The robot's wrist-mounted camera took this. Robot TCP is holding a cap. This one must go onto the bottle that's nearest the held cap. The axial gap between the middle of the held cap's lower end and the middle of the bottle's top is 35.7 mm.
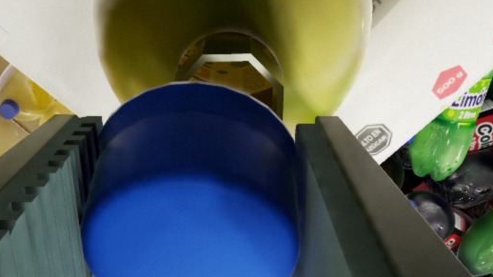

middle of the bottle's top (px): (226, 111)
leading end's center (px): (196, 172)
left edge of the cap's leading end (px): (94, 164)
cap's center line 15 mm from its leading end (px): (191, 242)
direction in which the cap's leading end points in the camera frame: [0.02, -0.73, 0.69]
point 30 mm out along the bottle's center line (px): (224, 172)
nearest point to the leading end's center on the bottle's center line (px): (223, 188)
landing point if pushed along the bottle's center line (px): (207, 98)
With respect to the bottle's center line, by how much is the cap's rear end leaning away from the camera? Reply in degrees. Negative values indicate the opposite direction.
13
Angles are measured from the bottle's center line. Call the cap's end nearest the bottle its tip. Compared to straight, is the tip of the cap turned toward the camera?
Yes
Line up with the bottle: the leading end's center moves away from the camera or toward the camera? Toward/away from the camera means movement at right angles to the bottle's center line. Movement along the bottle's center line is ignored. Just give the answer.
away
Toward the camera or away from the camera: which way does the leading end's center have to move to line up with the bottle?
away
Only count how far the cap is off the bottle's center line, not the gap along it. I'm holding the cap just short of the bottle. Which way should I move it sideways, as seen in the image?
Right.
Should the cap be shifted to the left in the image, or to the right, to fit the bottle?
It should be shifted to the right.
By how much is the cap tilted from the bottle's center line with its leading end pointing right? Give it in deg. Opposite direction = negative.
-1
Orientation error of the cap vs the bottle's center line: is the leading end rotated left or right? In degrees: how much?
left, 1°
